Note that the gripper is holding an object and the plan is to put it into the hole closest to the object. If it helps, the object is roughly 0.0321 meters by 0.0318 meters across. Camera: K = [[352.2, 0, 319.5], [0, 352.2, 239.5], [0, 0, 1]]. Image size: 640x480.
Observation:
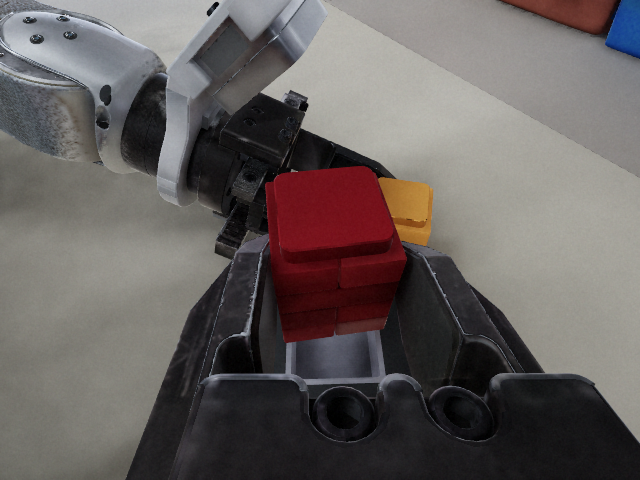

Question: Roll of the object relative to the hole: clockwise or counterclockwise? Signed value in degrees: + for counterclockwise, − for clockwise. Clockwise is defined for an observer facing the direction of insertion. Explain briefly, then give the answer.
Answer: Across its bottom, its midline runs from x=280, y=299 to x=372, y=287
Matched to the hole, that would run from x=280, y=294 to x=373, y=292
So it's rolled about 7° counterclockwise
Answer: 7
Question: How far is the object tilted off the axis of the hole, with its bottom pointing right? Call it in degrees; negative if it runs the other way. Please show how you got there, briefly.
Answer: Bottom at x=327, y=293
30 mm back along its center line: x=329, y=237
If it were straight, that would be at x=326, y=237
The difference has a component of 2.4 px right
At about 3.63 px/mm, that's 2.4 / 3.63 = 0.7 mm
Its upper end leans asin(0.7 / 30) = 1° that way, so its bottom points left
Answer: -1
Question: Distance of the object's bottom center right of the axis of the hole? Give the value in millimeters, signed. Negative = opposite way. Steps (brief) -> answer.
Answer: Bottom at x=327, y=293, hole at x=333, y=336
Gap along the axis ≈ 29.0 mm
Pushed straight in, it lands at x=327, y=329
Its miss has a component of 6.3 px left
Scale that way ≈ 2.48 px/mm
Offset = 6.3 / 2.48 = 2.5 mm
Answer: -2.5
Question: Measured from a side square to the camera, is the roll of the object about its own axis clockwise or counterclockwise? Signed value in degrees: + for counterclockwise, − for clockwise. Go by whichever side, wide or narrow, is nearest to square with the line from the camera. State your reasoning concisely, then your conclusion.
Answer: Across its bottom, its midline runs from x=280, y=299 to x=372, y=287
Square to the camera, that would run from x=280, y=291 to x=374, y=295
So it's rolled about 11° counterclockwise
Answer: 11
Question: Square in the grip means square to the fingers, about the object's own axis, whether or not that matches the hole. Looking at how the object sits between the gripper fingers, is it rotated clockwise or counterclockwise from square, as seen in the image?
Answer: Counterclockwise
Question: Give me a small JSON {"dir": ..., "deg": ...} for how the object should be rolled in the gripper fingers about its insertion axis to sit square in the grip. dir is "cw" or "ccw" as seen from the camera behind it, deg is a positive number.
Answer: {"dir": "cw", "deg": 8}
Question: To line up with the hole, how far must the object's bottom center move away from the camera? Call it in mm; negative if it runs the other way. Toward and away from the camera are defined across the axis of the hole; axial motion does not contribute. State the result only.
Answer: -2.8
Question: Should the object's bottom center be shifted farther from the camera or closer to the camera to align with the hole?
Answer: Closer
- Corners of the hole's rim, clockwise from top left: x=292, y=300, x=370, y=298, x=380, y=377, x=290, y=379
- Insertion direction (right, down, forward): [0.02, 0.62, 0.78]
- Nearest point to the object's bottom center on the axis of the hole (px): x=334, y=300
